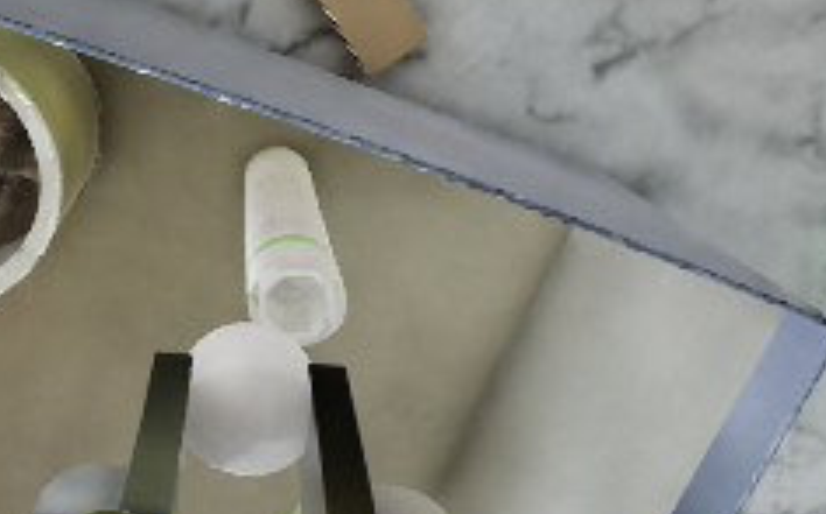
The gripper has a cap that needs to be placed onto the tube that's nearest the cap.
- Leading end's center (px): (247, 376)
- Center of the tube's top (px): (297, 304)
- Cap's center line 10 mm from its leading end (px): (248, 409)
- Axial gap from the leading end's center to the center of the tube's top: 32.2 mm
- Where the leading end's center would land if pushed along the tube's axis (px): (247, 295)

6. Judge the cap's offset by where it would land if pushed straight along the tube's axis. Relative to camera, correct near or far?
Far

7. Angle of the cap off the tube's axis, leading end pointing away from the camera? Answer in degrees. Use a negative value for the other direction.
0.6

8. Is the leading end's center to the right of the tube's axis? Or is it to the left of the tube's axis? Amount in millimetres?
Left, 11.8 mm

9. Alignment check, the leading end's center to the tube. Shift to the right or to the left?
Right
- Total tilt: 1.1 degrees
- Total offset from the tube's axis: 12.3 mm
